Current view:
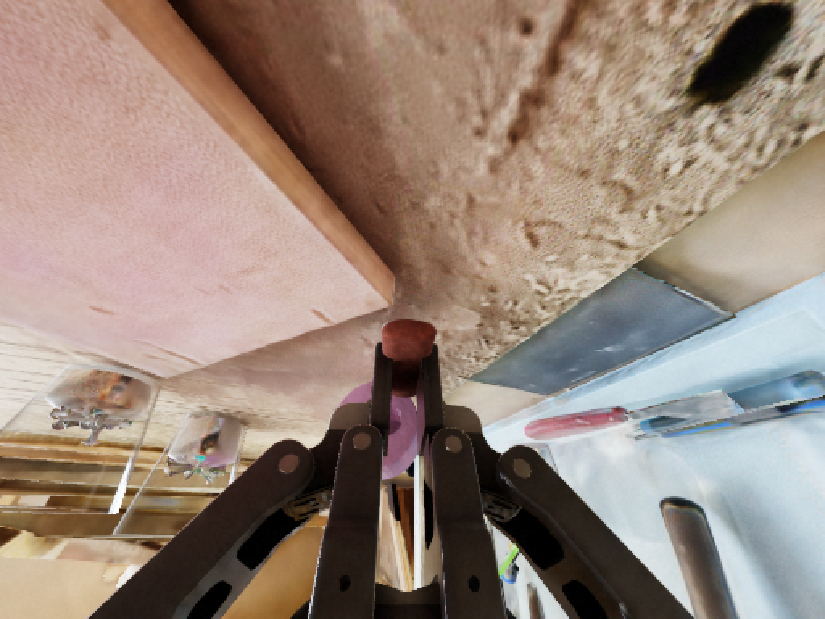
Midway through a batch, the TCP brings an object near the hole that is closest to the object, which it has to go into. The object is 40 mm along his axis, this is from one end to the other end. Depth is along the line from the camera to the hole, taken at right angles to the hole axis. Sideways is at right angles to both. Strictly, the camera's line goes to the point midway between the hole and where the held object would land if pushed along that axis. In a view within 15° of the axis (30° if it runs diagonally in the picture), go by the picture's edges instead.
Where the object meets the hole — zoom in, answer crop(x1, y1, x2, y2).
crop(320, 310, 510, 500)
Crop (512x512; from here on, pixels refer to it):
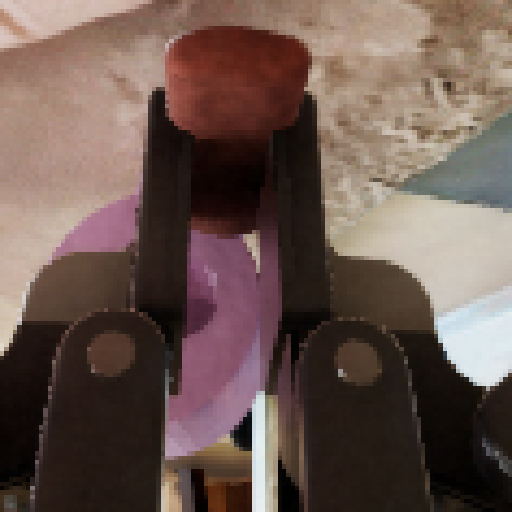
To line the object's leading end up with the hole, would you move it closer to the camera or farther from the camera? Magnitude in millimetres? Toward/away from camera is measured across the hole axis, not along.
7.0 mm closer
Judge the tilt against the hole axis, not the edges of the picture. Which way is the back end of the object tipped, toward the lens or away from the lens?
Away from the lens
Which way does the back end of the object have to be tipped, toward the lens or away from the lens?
Toward the lens
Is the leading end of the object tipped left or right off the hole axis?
Left
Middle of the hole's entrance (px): (146, 300)
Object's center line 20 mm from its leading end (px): (229, 139)
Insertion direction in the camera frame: [0.06, 0.60, 0.80]
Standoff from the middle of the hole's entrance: 7.3 mm
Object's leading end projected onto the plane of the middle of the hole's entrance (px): (225, 223)
